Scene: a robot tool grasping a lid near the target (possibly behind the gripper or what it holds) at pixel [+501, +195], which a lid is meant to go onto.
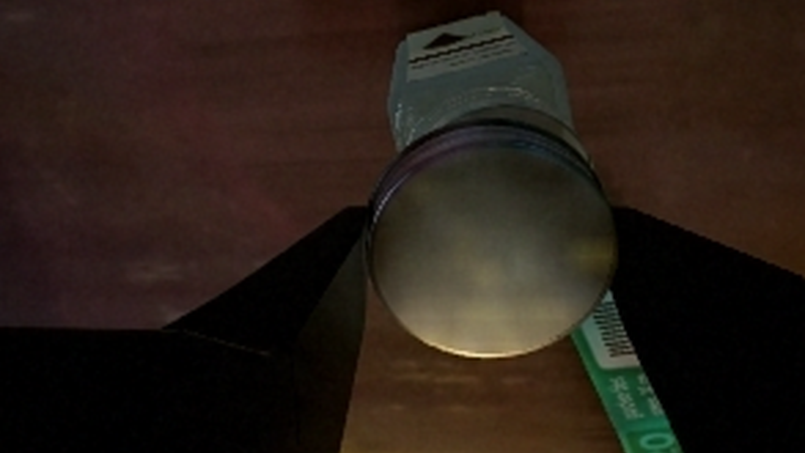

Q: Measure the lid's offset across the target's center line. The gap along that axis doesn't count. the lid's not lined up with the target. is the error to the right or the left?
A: to the left
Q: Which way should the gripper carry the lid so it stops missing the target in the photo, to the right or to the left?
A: It should carry it to the right.
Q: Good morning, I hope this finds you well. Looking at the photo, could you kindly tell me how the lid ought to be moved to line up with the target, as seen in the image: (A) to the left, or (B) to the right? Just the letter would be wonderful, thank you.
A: B
